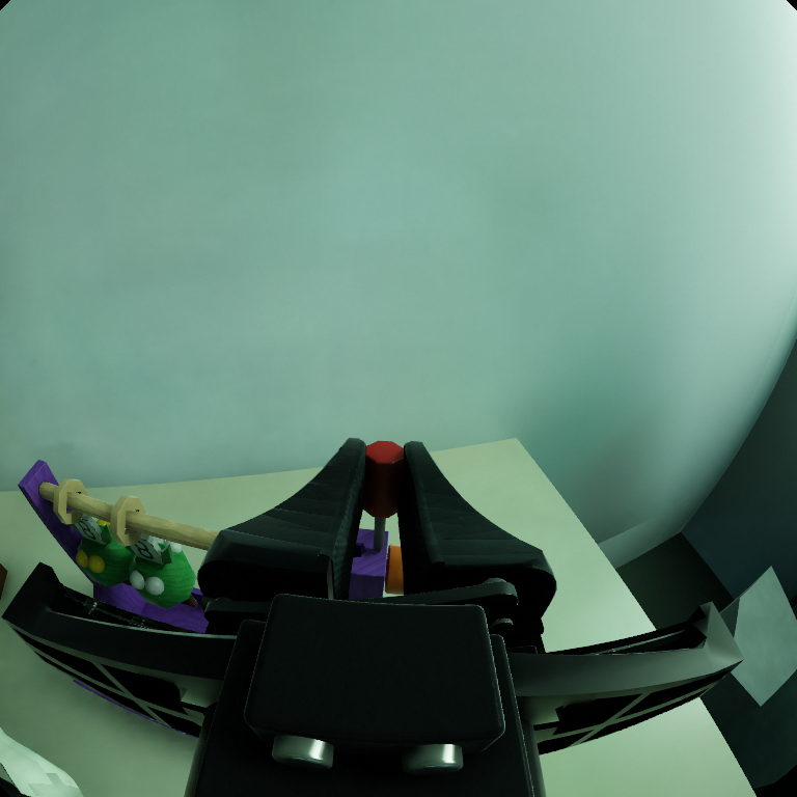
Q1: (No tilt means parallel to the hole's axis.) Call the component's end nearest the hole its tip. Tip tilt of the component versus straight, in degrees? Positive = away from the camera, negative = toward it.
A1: -7.7°

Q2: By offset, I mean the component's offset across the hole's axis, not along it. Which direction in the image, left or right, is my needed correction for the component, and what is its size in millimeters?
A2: Left, 8.5 mm

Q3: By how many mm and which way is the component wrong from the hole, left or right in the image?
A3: 8.5 mm right

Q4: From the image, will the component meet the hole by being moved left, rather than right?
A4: Yes
